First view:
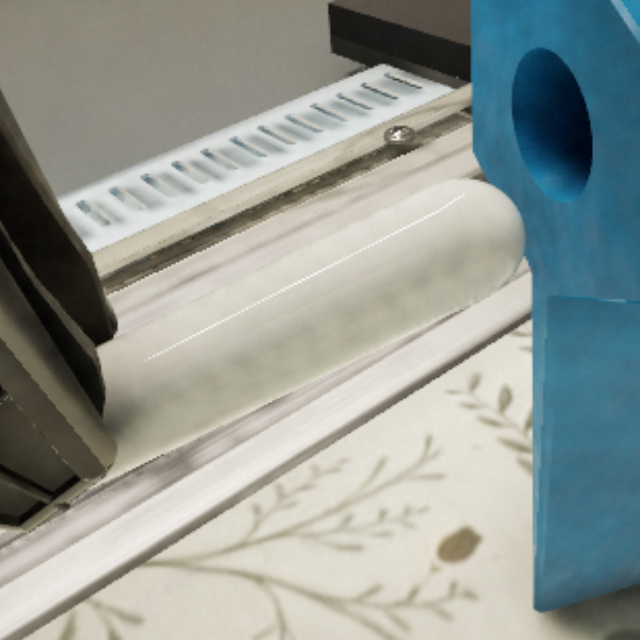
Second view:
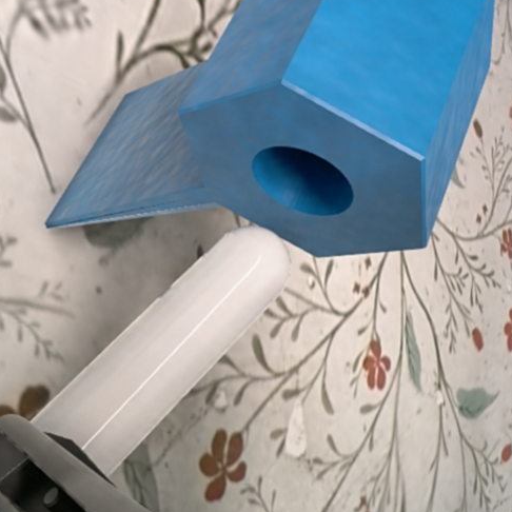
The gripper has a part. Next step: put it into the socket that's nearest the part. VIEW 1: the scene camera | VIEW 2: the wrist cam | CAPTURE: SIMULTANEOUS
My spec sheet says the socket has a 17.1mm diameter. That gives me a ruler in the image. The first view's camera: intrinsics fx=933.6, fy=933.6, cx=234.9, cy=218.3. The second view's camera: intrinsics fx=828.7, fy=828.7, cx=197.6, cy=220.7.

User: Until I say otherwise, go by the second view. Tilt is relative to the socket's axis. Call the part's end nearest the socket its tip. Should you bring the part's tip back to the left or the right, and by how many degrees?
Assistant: The left, 19°
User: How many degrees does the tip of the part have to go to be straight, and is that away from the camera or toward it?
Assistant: 12°, away from the camera
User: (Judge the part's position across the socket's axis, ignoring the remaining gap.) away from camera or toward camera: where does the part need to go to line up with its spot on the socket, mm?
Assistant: toward camera, 8.4 mm
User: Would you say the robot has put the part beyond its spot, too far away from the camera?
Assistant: Yes
